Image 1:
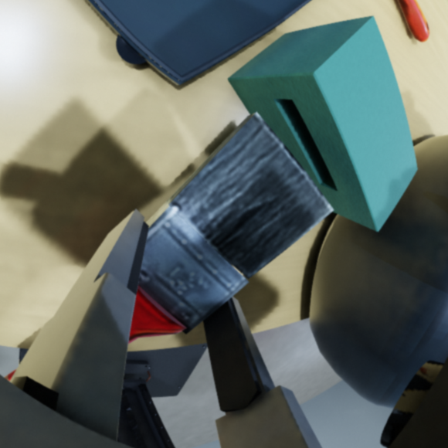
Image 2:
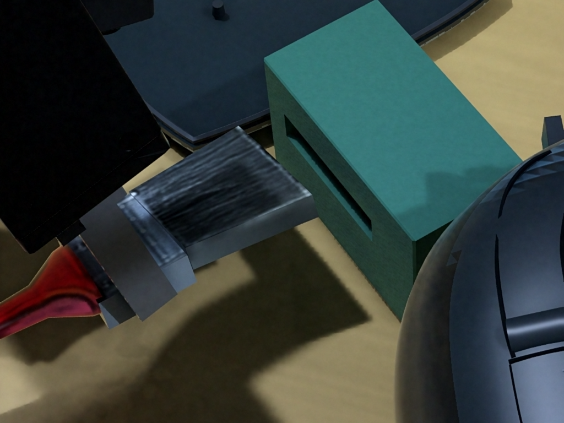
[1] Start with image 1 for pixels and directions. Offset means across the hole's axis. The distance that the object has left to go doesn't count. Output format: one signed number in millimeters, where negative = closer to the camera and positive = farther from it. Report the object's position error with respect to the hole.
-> -9.7

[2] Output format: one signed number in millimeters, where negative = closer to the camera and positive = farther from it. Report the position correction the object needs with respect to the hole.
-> 9.7

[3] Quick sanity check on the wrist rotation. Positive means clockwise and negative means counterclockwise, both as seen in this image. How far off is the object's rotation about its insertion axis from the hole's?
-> -18°

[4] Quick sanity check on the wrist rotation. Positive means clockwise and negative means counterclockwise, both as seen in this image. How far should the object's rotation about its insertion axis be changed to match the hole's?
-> 18°

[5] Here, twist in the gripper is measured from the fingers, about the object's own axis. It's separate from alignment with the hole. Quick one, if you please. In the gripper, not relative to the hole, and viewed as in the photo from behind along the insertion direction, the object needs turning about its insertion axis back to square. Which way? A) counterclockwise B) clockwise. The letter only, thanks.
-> B

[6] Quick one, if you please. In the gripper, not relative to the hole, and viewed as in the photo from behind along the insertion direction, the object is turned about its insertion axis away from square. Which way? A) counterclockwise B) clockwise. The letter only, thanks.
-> A
